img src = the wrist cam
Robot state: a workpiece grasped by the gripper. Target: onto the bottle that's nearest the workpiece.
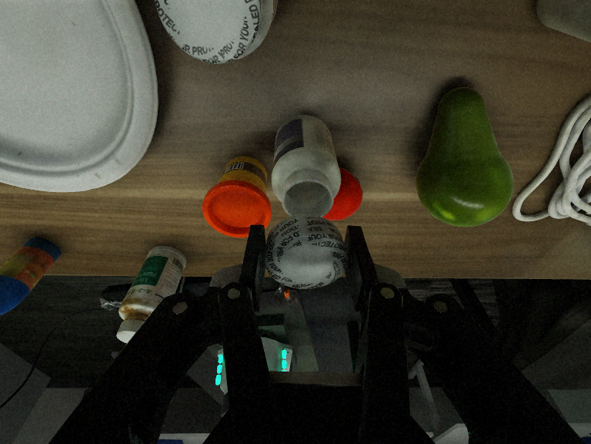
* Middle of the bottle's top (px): (307, 201)
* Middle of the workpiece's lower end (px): (303, 241)
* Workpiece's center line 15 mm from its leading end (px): (305, 262)
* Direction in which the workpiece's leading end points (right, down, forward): [-0.03, -0.64, 0.76]
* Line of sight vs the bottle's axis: 37°
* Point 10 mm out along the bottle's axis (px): (308, 212)
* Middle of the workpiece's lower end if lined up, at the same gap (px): (310, 237)
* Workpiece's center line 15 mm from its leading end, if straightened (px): (304, 263)
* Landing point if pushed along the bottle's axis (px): (302, 204)
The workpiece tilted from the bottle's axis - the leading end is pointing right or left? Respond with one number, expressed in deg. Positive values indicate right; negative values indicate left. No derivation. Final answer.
-1
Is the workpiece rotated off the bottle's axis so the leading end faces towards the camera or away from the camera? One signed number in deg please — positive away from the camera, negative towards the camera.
+1
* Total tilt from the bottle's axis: 2°
